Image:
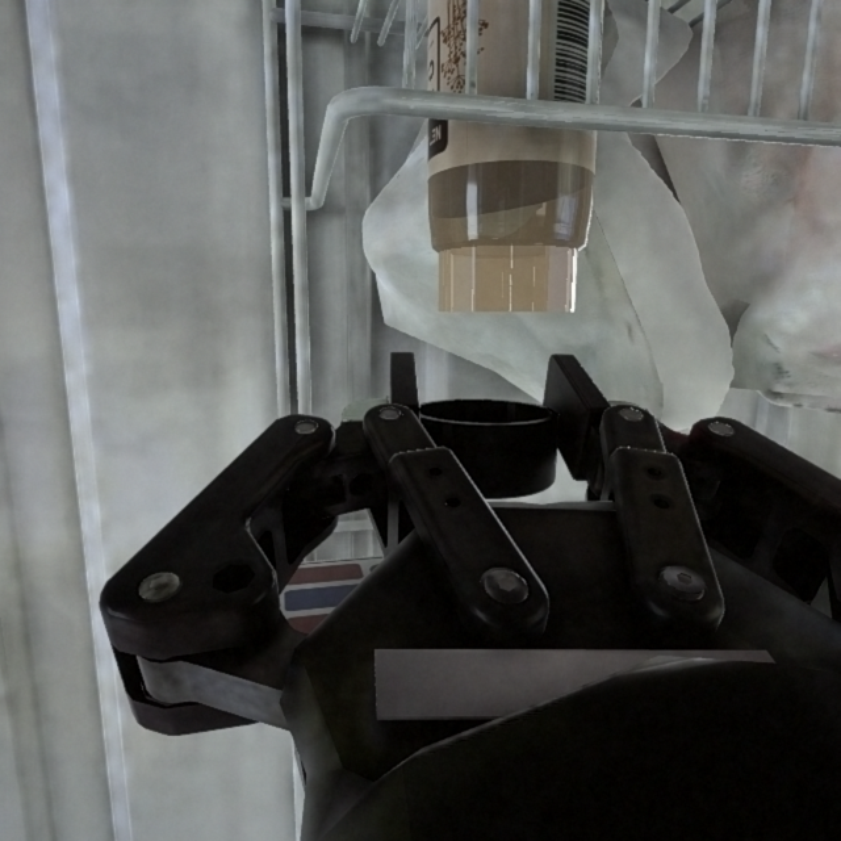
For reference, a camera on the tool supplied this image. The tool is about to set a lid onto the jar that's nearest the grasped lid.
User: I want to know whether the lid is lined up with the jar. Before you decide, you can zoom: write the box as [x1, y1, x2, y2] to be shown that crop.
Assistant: [340, 230, 630, 520]
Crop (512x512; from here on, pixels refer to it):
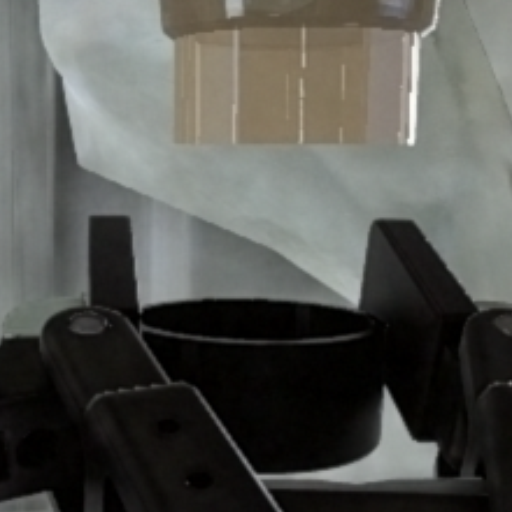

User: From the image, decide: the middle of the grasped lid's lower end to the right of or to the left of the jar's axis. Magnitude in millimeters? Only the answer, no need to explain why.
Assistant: Left, 5.4 mm

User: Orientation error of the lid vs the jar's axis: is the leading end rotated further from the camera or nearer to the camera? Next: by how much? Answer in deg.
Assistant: 0 degrees
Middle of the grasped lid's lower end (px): (252, 317)
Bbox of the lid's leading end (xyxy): [120, 297, 388, 343]
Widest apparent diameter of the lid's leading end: 268 px
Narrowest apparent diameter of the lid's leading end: 46 px
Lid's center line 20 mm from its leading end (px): (248, 432)
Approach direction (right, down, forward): [0.01, -0.98, -0.20]
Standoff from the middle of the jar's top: 28.2 mm
